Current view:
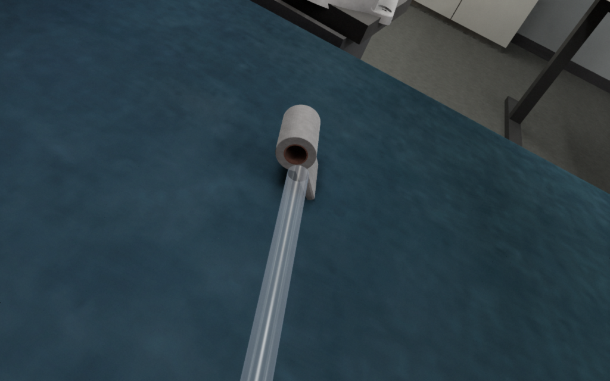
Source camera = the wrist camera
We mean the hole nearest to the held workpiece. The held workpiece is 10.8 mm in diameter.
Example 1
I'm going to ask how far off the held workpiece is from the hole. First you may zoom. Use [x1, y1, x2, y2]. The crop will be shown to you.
[230, 110, 350, 230]
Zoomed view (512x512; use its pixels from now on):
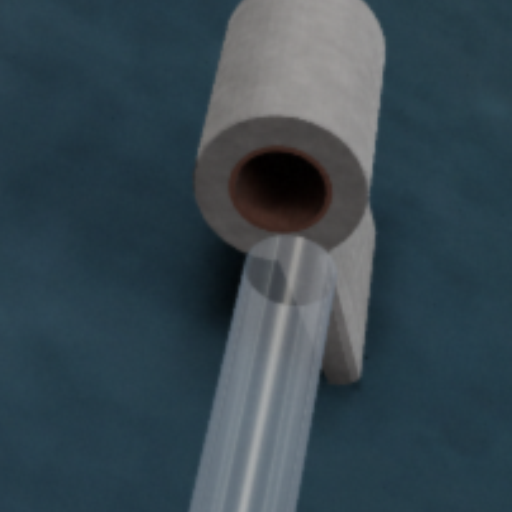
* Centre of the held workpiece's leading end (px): (290, 271)
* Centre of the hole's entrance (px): (280, 190)
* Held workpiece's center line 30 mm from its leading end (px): (253, 456)
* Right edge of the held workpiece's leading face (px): (336, 279)
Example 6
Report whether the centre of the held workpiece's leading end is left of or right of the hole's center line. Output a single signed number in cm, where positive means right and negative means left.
0.28
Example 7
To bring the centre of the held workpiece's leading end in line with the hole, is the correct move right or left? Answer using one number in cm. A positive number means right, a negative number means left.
-0.28
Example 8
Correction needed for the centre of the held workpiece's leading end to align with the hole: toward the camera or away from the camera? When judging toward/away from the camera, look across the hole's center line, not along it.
Away
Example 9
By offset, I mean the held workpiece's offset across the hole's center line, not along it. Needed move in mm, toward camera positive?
-2.8 mm
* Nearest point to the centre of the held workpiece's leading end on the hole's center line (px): (263, 285)
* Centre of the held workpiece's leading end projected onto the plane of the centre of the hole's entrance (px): (305, 175)
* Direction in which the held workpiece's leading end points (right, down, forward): [0.12, -0.68, 0.72]
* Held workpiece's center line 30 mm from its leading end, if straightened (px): (264, 439)
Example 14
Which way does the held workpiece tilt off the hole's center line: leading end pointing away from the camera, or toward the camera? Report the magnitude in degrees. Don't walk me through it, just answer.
Toward, 5°
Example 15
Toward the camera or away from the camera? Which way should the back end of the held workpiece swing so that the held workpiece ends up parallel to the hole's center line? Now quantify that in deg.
Toward, 5°
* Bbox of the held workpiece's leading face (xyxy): [245, 235, 336, 305]
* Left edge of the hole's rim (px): (234, 182)
